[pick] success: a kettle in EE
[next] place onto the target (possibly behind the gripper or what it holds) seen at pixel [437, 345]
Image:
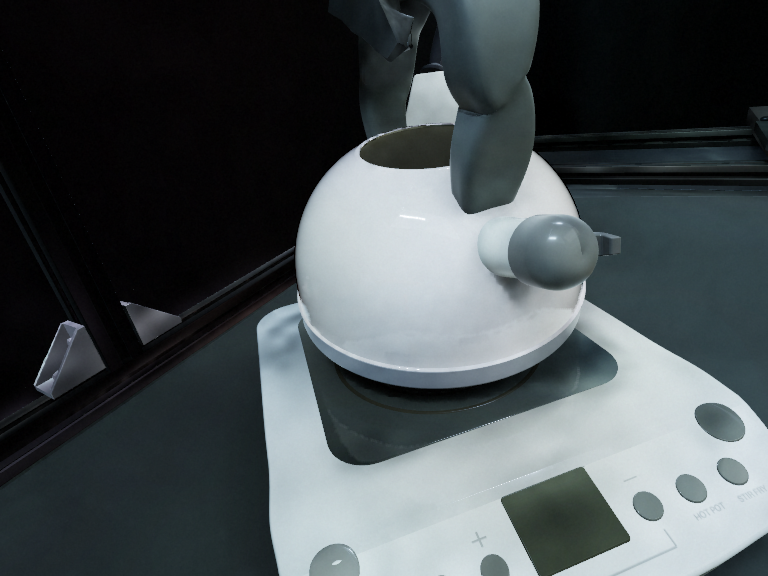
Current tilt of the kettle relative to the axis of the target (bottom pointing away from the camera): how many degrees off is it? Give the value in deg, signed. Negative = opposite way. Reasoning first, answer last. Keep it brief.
Bottom at (435, 287)
50 mm back along its center line: (430, 186)
If it were straight, that would be at (425, 181)
The difference has a component of 4.1 px toward the camera
At about 0.63 px/mm, that's 4.1 / 0.63 = 6.5 mm
Its upper end leans asin(6.5 / 50) = 7° that way, so its bottom points away from the camera
So: +7

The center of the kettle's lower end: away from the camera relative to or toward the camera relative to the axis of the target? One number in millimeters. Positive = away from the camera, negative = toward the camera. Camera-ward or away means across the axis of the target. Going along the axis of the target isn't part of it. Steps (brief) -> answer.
Bottom at (435, 287), target at (437, 345)
Gap along the axis ≈ 16.9 mm
Pushed straight on, it lands at (438, 318)
Its miss has a component of 26.3 px away from the camera
Scale that way ≈ 1.2 px/mm
Offset = 26.3 / 1.2 = 21.9 mm
So: +21.9

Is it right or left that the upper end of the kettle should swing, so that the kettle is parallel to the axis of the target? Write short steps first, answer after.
Bottom at (435, 287)
50 mm back along its center line: (430, 186)
If it were straight, that would be at (425, 181)
The difference has a component of 4.2 px right
At about 2.47 px/mm, that's 4.2 / 2.47 = 1.7 mm
Its upper end leans asin(1.7 / 50) = 2° that way, so its bottom points left
So: left

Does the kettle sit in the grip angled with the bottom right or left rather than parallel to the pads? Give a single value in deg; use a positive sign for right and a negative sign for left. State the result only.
-1

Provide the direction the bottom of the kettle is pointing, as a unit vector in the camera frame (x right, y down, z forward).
[0.11, 0.82, 0.57]
